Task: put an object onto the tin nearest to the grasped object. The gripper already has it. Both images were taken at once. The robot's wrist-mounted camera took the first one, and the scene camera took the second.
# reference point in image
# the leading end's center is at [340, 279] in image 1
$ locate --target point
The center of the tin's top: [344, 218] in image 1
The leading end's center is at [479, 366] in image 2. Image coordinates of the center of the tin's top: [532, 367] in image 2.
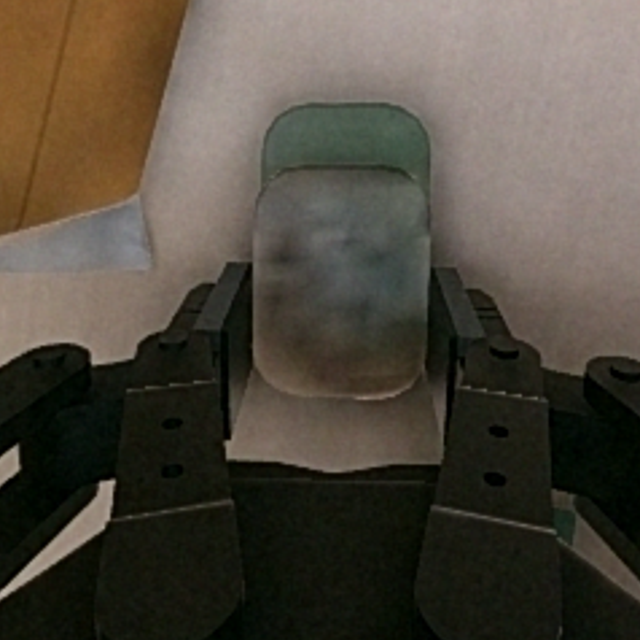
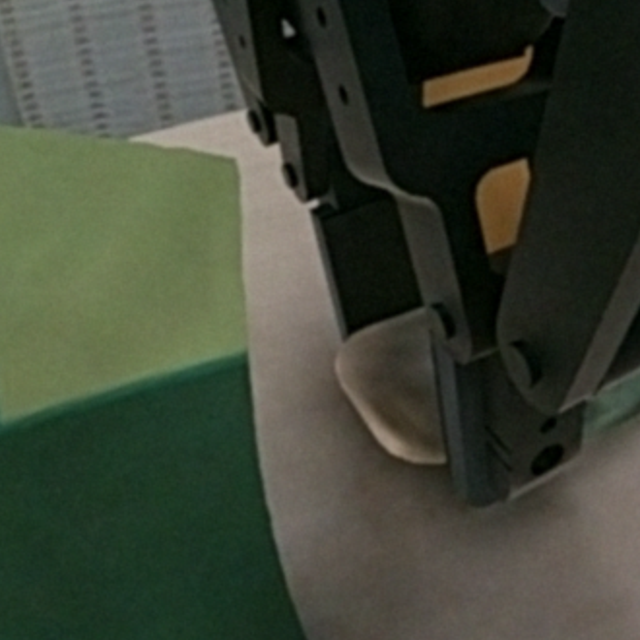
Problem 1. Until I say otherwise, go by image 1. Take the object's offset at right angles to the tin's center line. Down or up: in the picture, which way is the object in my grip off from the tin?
down
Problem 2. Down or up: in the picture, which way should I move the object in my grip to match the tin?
up
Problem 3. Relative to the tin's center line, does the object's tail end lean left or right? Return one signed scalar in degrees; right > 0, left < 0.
1
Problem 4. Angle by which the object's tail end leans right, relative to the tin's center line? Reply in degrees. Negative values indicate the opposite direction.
1
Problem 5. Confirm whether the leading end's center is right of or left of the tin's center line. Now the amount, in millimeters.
0.7 mm left
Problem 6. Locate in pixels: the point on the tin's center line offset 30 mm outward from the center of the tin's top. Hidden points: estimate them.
[339, 254]
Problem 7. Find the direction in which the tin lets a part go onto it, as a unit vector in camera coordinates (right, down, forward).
[0.03, -0.13, 0.99]
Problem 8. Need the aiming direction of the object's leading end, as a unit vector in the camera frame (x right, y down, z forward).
[0.01, -0.13, 0.99]
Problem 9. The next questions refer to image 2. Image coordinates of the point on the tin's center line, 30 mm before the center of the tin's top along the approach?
[539, 241]
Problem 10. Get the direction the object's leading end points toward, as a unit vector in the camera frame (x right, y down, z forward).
[0.04, 0.70, 0.71]
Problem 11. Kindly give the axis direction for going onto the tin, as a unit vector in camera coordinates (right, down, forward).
[0.04, 0.71, 0.70]
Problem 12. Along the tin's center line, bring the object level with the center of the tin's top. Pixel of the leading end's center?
[479, 386]
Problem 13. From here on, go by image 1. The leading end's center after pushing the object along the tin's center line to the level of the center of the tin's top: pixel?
[340, 272]
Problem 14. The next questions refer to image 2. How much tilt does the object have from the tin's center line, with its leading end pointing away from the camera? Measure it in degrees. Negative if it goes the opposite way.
1
